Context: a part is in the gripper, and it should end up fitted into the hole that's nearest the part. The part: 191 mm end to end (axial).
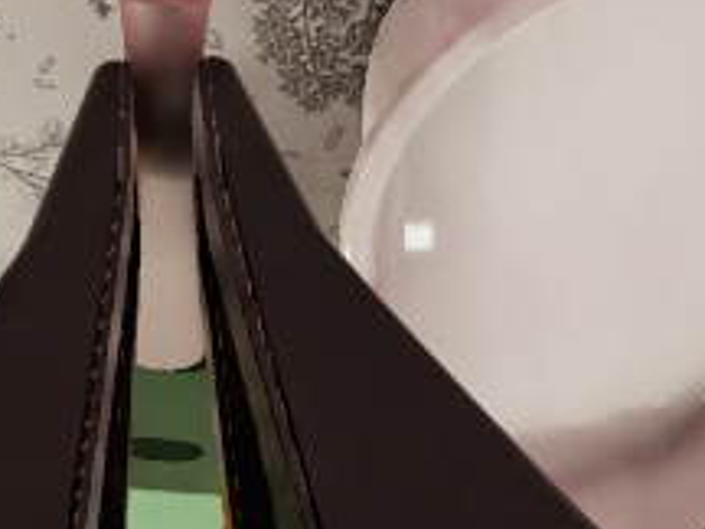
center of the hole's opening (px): (159, 449)
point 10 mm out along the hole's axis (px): (159, 422)
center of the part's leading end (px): (161, 366)
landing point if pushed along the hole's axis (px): (159, 432)
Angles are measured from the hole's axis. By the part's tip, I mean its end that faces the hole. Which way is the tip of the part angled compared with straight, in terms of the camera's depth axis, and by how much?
Away from the camera, 17°
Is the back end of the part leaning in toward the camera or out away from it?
toward
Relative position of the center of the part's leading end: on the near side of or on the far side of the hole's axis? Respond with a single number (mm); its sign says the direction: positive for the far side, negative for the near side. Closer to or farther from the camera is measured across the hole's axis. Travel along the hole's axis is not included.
5.0
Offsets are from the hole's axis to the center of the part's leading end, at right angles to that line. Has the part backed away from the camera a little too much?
Yes
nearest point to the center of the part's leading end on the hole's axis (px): (160, 384)
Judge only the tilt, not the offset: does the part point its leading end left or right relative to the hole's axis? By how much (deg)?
0°
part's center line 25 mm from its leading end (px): (161, 308)
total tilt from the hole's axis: 17°
